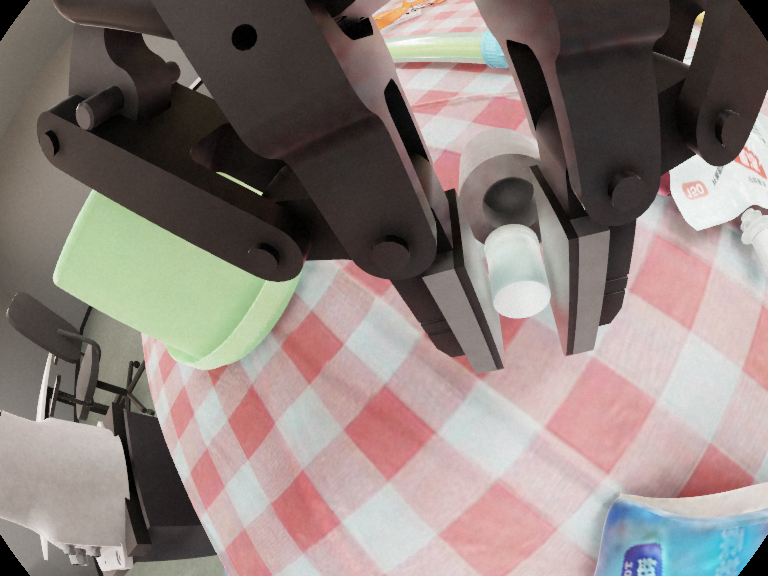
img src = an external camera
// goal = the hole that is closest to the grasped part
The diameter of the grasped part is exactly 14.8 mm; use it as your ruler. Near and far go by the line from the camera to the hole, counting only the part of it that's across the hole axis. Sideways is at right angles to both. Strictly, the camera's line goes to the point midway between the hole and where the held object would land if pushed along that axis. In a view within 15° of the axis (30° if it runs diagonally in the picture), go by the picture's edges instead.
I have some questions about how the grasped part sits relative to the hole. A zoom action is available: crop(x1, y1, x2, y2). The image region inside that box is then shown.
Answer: crop(390, 130, 620, 360)
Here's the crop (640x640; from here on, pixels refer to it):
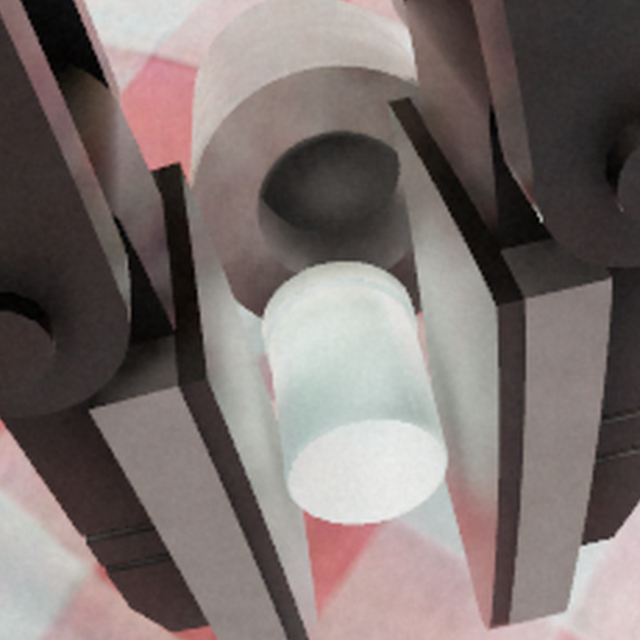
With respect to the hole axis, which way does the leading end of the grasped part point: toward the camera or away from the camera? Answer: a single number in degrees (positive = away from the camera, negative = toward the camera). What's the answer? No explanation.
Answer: -9
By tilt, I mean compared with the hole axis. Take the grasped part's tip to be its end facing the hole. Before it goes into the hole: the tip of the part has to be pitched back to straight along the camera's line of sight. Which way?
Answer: Away from the lens
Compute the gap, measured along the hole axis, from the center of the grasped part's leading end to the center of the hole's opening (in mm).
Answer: 4.0 mm
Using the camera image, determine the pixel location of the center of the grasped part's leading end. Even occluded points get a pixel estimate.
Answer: (338, 322)
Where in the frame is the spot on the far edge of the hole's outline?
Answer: (357, 282)
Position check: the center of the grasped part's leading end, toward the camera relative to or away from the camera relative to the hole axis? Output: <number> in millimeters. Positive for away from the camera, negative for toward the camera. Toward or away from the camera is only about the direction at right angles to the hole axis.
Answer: 9.4
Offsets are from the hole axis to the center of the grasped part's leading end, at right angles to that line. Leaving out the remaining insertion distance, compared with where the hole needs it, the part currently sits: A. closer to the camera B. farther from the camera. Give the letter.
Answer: B
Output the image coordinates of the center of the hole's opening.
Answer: (340, 211)
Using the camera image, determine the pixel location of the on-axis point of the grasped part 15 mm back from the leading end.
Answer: (361, 440)
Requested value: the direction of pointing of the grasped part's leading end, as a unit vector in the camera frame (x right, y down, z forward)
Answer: [0.14, -0.75, 0.65]
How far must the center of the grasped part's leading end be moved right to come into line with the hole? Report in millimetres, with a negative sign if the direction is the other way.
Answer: 2.8
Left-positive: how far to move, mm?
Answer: -2.8 mm
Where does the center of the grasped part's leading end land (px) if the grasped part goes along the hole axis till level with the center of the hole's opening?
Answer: (333, 301)
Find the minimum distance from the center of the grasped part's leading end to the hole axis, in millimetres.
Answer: 9.8 mm
